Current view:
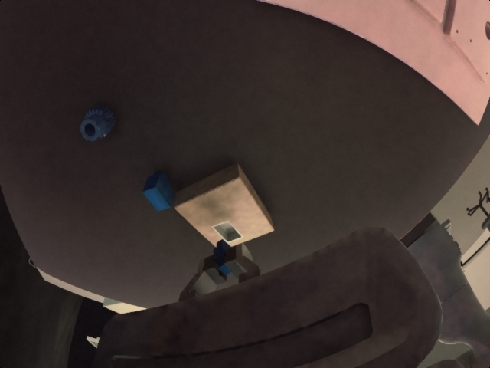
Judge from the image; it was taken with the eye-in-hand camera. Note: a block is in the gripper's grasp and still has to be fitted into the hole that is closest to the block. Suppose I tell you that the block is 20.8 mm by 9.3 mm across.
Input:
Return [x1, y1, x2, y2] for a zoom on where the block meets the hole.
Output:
[160, 190, 270, 300]
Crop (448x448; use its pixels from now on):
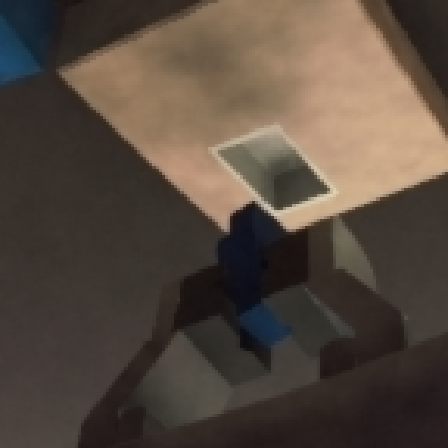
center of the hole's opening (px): (276, 172)
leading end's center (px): (271, 233)
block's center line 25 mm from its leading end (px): (269, 319)
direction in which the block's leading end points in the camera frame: [-0.05, -0.38, 0.93]
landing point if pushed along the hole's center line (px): (267, 166)
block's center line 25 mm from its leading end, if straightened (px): (279, 342)
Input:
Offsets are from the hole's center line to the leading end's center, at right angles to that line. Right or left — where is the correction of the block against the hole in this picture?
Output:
Right
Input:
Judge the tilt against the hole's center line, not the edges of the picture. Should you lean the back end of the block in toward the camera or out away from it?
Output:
away
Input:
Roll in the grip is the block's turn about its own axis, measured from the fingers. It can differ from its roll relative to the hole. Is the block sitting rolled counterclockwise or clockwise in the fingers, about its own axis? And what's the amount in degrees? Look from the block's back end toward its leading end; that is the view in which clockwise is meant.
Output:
counterclockwise, 12.4°
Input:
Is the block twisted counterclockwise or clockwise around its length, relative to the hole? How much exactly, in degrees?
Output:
counterclockwise, 12.3°
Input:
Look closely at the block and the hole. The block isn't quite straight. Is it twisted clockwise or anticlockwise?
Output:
anticlockwise
